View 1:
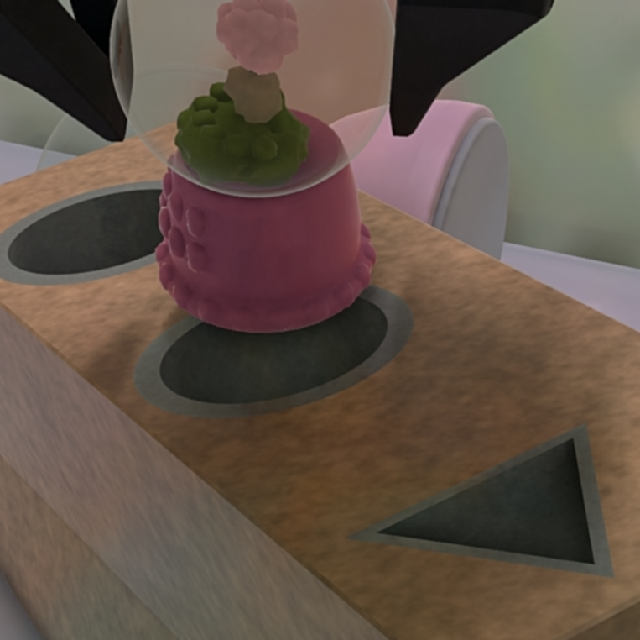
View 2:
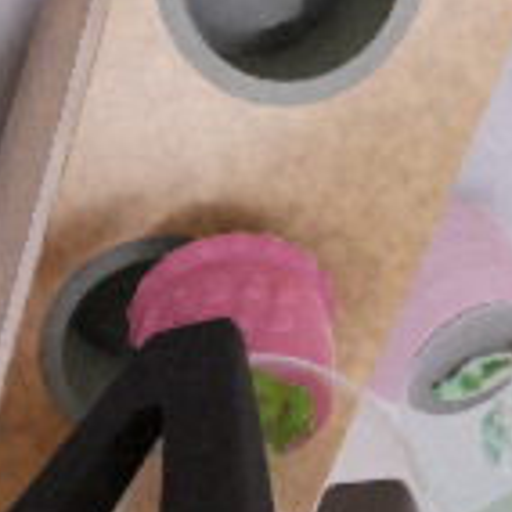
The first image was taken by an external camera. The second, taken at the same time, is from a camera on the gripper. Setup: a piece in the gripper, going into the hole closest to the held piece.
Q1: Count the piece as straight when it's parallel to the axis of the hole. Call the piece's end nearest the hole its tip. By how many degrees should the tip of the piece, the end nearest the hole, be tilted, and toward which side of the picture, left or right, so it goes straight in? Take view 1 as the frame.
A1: 8° to the right
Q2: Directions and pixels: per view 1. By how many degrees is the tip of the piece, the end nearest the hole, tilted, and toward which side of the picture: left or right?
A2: 8° to the left
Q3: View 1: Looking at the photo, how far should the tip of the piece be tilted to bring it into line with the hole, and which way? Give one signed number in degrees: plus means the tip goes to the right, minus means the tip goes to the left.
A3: 8°
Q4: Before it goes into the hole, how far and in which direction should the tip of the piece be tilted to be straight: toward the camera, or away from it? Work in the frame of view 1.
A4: 16° toward the camera
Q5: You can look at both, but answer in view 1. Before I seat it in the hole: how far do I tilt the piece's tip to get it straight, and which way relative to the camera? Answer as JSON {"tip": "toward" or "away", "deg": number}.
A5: {"tip": "toward", "deg": 16}
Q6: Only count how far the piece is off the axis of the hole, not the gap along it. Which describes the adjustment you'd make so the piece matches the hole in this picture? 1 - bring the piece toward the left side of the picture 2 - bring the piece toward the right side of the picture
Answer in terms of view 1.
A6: 1
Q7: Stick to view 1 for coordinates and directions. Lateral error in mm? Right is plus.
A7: 2.0 mm
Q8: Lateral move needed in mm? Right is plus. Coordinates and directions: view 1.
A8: -2.0 mm
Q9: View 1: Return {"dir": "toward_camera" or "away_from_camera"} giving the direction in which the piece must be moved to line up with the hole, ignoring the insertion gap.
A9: {"dir": "toward_camera"}
